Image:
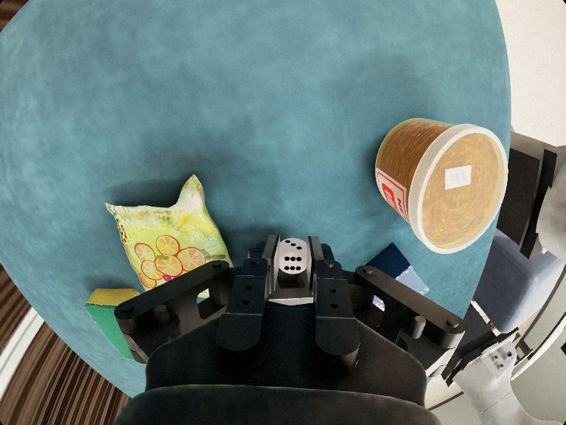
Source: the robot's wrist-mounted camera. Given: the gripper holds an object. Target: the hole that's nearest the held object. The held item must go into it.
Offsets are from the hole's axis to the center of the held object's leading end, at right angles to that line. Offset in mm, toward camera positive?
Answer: -2 mm

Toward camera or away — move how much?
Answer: 2 mm toward the camera.

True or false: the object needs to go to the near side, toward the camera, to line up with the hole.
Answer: True

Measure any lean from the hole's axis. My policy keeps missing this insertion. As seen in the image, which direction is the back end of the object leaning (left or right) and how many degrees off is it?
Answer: Left, 7.9 degrees

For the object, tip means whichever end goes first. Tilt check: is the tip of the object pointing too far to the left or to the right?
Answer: right

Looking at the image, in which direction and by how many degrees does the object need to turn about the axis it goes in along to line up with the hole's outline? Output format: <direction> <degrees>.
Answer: counterclockwise 14.3
